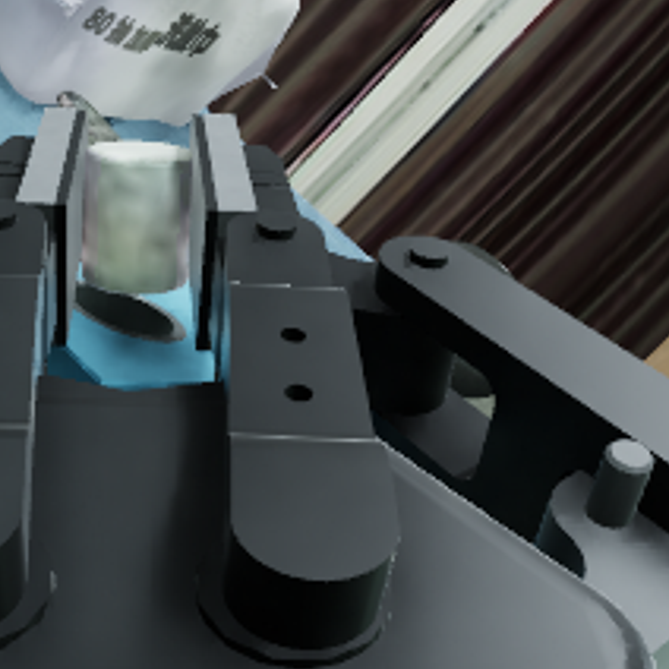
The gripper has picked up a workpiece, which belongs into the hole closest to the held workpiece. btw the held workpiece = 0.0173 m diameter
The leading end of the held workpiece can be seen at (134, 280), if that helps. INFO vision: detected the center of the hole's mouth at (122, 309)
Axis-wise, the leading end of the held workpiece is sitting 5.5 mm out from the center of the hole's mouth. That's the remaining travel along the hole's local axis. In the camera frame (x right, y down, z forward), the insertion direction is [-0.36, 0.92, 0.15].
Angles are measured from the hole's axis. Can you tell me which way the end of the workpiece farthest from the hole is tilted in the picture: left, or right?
Left

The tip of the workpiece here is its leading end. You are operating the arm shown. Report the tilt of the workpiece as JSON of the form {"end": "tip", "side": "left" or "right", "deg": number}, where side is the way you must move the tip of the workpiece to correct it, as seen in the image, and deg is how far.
{"end": "tip", "side": "left", "deg": 18.1}

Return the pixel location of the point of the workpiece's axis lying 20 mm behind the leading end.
(140, 158)

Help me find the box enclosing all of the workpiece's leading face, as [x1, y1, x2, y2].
[80, 265, 188, 297]

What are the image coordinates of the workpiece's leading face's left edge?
(81, 276)

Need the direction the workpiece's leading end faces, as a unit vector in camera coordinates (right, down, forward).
[-0.05, 0.99, 0.16]

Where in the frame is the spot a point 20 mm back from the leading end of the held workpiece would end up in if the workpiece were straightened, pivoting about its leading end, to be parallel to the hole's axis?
(179, 167)

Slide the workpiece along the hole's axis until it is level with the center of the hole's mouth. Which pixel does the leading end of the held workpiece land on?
(122, 311)
